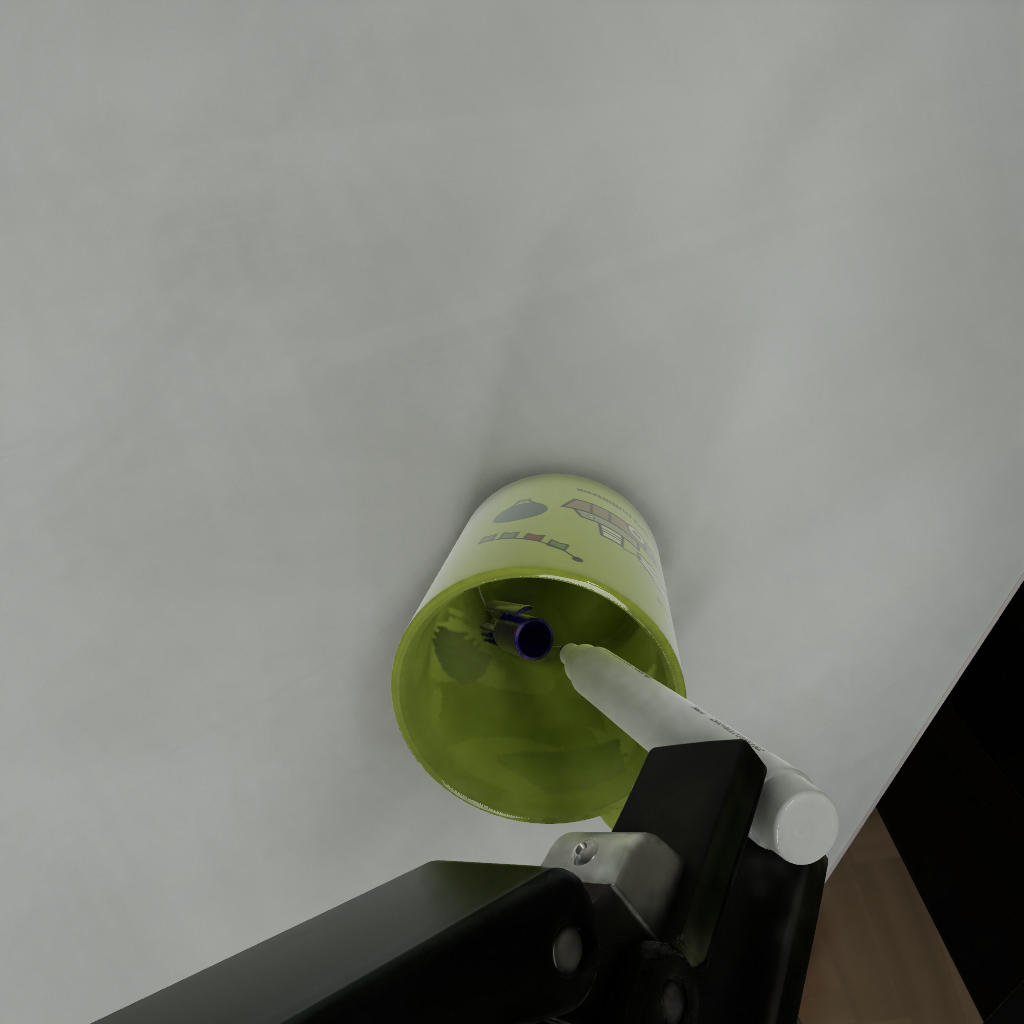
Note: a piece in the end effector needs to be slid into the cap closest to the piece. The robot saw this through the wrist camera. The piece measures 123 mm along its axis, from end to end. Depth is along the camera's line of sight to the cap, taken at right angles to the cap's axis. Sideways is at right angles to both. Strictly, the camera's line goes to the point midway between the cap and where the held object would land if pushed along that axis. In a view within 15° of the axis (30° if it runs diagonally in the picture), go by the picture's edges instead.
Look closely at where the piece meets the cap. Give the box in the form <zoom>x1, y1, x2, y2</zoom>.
<zoom>510, 590, 630, 710</zoom>
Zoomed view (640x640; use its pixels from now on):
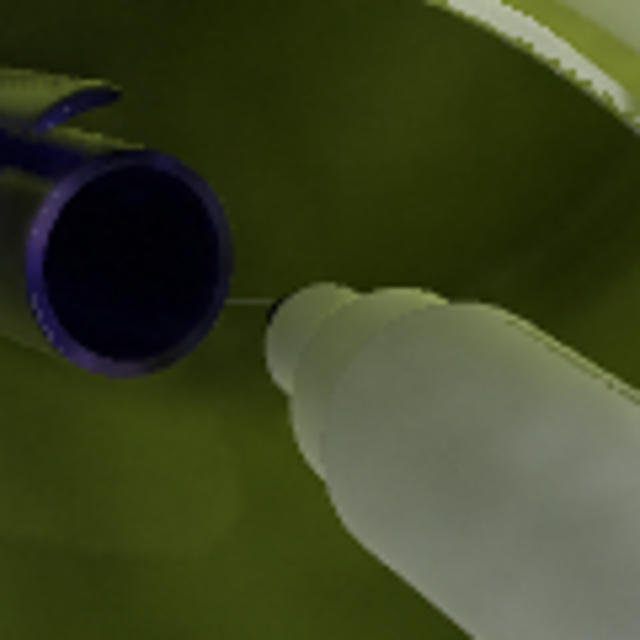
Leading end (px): (280, 313)
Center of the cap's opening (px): (132, 263)
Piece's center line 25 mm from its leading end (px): (427, 421)
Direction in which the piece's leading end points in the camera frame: [-0.26, -0.05, 0.96]
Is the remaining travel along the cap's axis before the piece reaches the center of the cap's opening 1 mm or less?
No
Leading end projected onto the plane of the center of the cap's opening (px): (130, 263)
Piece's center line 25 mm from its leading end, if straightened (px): (479, 378)
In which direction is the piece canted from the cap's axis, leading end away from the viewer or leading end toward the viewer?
Away
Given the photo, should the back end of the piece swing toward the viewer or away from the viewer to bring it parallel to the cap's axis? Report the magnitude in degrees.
5° away
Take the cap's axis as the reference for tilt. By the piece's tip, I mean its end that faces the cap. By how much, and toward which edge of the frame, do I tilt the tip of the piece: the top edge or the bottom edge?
7° toward the bottom edge
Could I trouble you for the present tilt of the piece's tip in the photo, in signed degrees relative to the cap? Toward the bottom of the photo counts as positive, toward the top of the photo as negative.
-7°
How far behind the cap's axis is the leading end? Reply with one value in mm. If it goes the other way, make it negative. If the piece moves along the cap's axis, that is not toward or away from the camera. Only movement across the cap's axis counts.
-0.2
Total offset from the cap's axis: 0.2 mm
